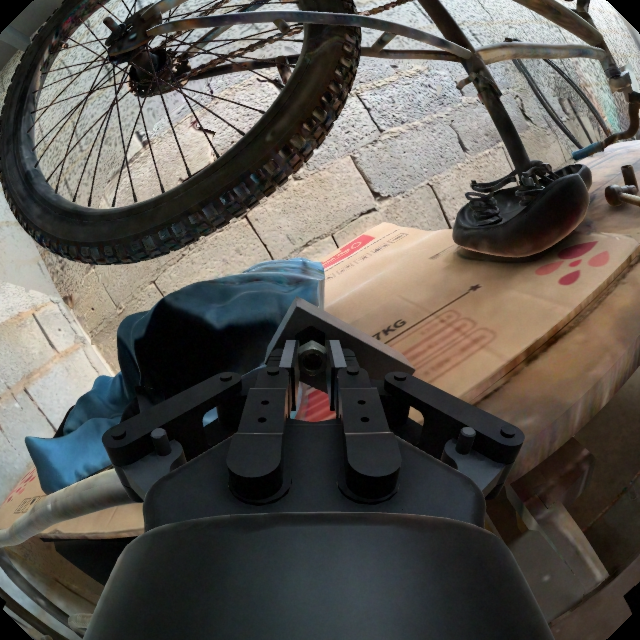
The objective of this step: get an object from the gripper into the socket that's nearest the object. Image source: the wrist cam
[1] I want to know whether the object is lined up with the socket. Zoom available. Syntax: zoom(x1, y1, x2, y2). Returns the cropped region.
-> zoom(250, 290, 350, 390)
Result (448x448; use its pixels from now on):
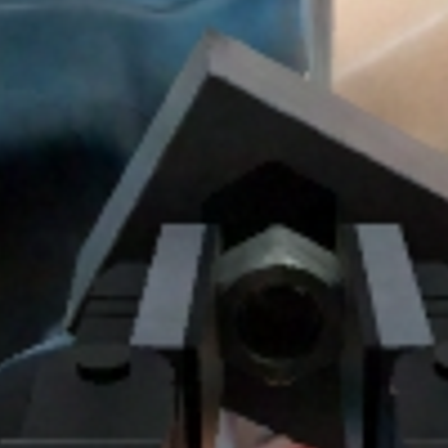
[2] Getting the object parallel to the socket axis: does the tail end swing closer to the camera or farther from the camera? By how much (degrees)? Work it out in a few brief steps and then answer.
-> If it were straight, the object would be seen about 23° from end-on
It's seen about 22° from end-on
Its tail end leans 23 - 22 = 1° closer to the camera, so its leading end points farther from the camera
Final answer: 1 degree farther
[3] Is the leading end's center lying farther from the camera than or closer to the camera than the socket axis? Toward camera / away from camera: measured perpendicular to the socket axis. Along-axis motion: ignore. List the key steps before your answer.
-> Leading end at (278, 288), socket at (271, 236)
Gap along the axis ≈ 3.1 mm
Pushed straight in, it lands at (276, 278)
Its miss has a component of 42.0 px farther from the camera
Scale that way ≈ 7.51 px/mm
Offset = 42.0 / 7.51 = 5.6 mm
Final answer: Farther
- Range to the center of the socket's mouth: 16.3 cm
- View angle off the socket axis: 21 degrees
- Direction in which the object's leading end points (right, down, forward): [-0.03, -0.26, 0.96]
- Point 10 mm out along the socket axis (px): (276, 267)
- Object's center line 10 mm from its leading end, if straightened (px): (283, 321)
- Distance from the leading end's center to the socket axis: 5.6 mm
